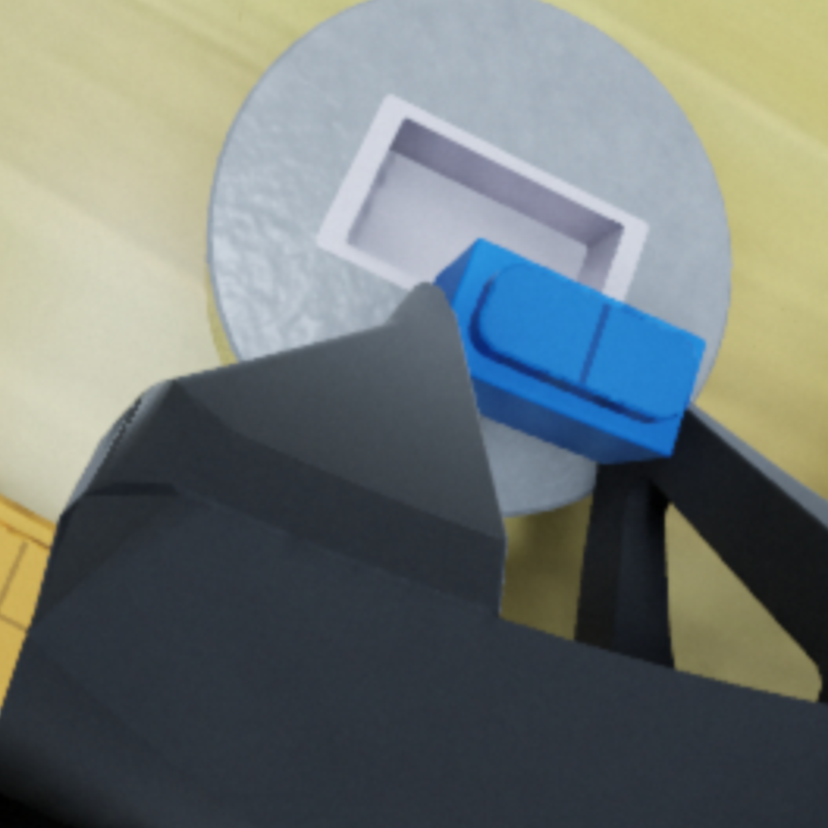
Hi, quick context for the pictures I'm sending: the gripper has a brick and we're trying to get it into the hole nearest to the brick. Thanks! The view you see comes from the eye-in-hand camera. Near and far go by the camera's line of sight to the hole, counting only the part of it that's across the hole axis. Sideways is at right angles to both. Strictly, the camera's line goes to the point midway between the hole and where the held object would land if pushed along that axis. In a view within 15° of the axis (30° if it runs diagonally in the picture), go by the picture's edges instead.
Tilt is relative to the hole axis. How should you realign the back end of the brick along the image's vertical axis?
Tilt it down
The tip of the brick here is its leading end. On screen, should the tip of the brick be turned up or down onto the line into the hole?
up
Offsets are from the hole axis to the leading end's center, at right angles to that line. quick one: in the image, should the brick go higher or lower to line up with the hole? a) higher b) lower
a
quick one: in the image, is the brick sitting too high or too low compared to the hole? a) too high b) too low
b
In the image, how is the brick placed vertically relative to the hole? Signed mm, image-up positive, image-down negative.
-19 mm
